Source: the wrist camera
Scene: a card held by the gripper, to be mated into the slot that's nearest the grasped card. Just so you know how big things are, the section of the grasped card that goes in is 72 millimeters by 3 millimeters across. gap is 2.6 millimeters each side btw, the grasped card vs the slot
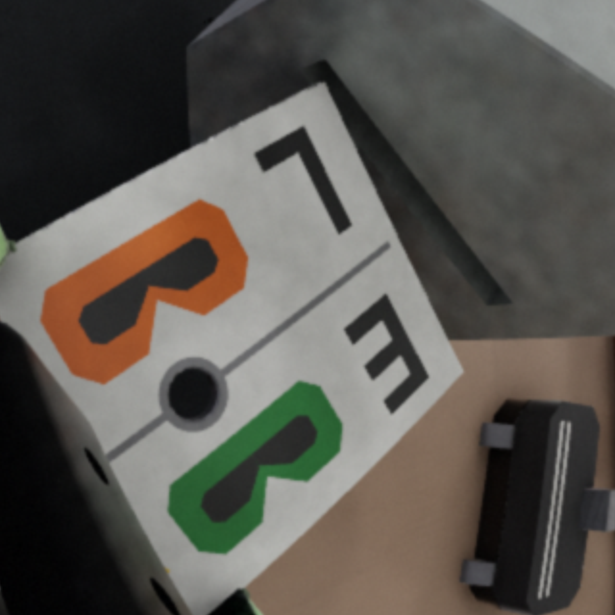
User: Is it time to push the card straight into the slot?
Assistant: No. Tilt the card's back end 17.6 degrees to the right and 6.8 degrees further from the camera, pivoting on its leading end. Then slide it straight in.
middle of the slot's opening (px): [416, 198]
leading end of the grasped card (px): [394, 237]
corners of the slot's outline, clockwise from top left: [299, 69], [324, 58], [513, 303], [486, 305]
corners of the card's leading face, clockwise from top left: [316, 85], [325, 81], [464, 370], [454, 370]
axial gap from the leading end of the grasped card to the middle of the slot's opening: 12 mm
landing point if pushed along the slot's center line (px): [416, 197]
